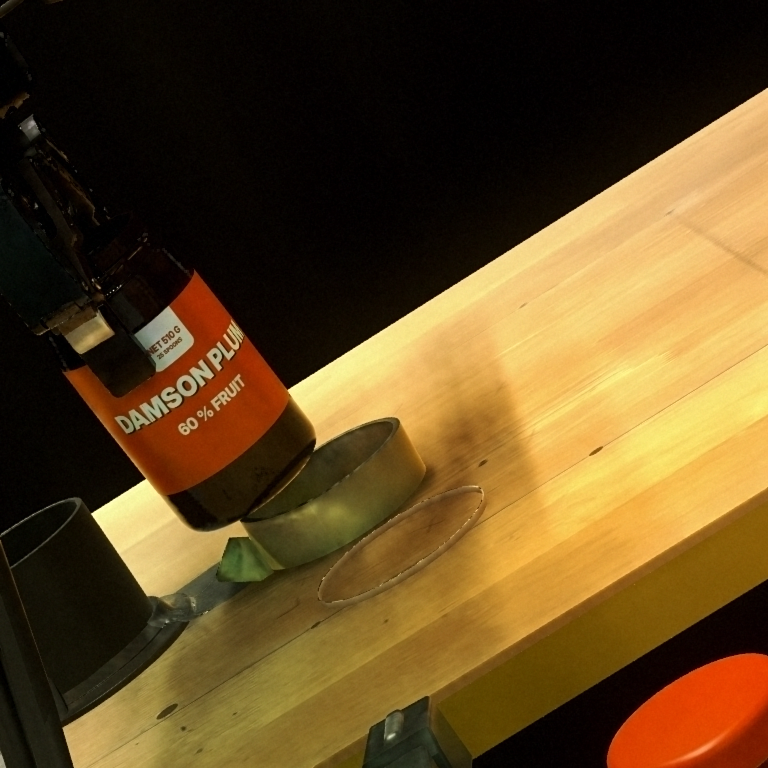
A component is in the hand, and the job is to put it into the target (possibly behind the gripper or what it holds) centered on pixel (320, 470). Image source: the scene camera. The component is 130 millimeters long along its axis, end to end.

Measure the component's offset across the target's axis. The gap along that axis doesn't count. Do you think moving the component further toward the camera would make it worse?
No

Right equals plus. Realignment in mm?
26 mm

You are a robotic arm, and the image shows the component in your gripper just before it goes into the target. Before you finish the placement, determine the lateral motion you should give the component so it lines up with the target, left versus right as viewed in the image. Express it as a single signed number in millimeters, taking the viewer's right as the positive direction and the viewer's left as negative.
+26 mm

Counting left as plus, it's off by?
26 mm

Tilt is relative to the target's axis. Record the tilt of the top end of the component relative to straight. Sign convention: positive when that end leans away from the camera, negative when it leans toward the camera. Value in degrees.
-4.6°

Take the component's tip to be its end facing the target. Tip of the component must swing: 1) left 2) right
1
